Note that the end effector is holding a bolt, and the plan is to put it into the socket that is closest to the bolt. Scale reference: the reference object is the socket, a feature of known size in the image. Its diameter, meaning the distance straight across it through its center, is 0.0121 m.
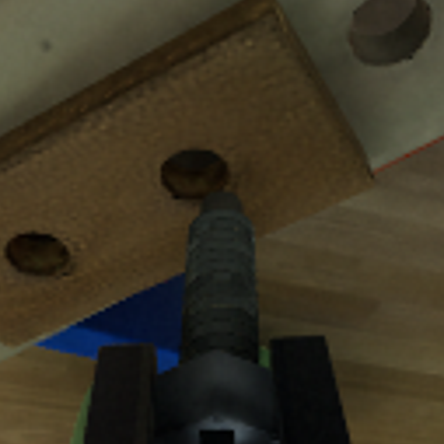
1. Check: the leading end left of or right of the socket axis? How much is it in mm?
4.3 mm right

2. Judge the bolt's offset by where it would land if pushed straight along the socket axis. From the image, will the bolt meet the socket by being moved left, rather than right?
Yes

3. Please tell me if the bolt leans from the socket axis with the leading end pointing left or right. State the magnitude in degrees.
3.3 degrees right

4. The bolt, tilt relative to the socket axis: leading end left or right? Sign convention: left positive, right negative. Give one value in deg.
-3.3

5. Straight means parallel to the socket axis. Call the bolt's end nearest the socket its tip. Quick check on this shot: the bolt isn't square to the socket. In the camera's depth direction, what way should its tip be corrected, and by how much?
Toward the camera, 6.6°

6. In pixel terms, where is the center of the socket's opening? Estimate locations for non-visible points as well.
(195, 176)

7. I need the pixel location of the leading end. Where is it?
(221, 206)

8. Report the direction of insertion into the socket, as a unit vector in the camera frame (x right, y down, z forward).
[-0.07, -0.71, 0.70]

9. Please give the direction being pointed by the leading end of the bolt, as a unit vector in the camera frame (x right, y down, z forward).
[-0.01, -0.63, 0.78]

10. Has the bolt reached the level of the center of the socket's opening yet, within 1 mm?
no

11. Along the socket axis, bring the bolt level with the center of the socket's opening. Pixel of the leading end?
(219, 176)

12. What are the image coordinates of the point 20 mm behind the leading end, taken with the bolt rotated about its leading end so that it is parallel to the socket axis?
(228, 296)

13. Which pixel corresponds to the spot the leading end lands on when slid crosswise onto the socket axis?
(196, 206)

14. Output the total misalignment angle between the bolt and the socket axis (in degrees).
7.3
